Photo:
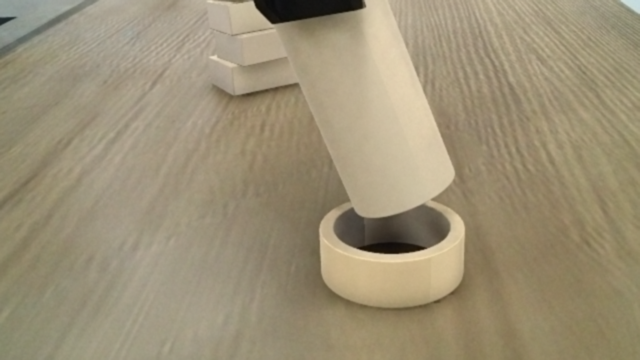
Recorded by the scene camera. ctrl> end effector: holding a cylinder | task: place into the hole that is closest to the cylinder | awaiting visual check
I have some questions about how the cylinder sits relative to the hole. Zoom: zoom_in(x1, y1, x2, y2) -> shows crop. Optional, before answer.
zoom_in(220, 0, 570, 350)
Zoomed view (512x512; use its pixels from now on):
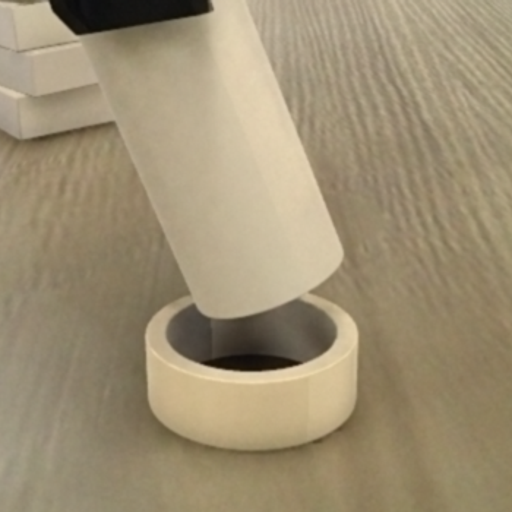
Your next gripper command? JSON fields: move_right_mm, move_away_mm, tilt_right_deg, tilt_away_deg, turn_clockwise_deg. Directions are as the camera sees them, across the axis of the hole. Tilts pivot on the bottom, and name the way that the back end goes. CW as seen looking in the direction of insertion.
{"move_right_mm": -3.7, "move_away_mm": 2.2, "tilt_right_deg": 21, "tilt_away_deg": -3, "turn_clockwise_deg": 0}
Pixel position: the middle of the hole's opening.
x=250, y=329
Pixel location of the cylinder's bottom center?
x=270, y=279
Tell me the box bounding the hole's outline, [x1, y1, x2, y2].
[165, 292, 336, 370]
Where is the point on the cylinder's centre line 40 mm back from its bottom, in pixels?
x=188, y=82
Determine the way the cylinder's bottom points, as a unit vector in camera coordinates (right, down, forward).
[0.39, 0.87, 0.29]
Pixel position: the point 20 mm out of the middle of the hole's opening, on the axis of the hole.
x=250, y=233
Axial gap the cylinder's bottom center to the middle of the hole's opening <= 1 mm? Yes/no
No
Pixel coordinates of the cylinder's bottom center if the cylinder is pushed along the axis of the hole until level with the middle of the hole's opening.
x=270, y=334
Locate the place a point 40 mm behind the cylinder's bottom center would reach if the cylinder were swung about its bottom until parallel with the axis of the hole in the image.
x=269, y=68
